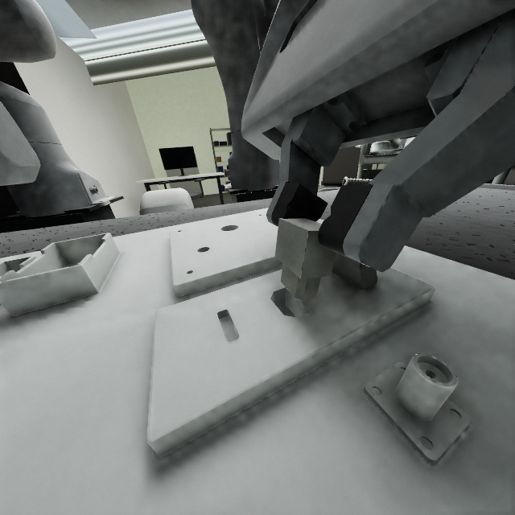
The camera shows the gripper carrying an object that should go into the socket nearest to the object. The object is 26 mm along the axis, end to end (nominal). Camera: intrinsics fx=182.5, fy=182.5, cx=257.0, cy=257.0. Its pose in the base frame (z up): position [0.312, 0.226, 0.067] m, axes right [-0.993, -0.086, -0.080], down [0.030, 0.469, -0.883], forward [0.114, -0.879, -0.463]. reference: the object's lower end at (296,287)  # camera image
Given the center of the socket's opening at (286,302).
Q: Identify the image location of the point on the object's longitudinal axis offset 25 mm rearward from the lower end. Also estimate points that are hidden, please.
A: (306,227)
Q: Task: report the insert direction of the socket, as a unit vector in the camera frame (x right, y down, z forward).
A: [0.08, 0.88, 0.46]
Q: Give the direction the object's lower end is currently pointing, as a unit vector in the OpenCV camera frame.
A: [-0.07, 0.93, 0.36]
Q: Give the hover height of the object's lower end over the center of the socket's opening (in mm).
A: 8.7 mm
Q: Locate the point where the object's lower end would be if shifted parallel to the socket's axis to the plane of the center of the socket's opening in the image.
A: (295,304)
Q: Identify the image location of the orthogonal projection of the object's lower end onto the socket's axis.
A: (286,286)
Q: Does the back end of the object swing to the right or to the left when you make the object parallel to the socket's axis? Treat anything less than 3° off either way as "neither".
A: Left
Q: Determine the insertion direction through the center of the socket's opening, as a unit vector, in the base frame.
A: [0.00, 0.00, -1.00]
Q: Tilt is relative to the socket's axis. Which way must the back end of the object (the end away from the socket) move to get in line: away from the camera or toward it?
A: Toward it
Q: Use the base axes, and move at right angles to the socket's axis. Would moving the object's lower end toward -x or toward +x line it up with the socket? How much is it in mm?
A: +x, 3.7 mm
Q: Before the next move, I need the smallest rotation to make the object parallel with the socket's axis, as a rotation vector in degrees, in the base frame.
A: [-7, 8, 0]
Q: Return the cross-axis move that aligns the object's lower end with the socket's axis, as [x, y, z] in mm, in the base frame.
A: [3.7, -1.4, 0.0]
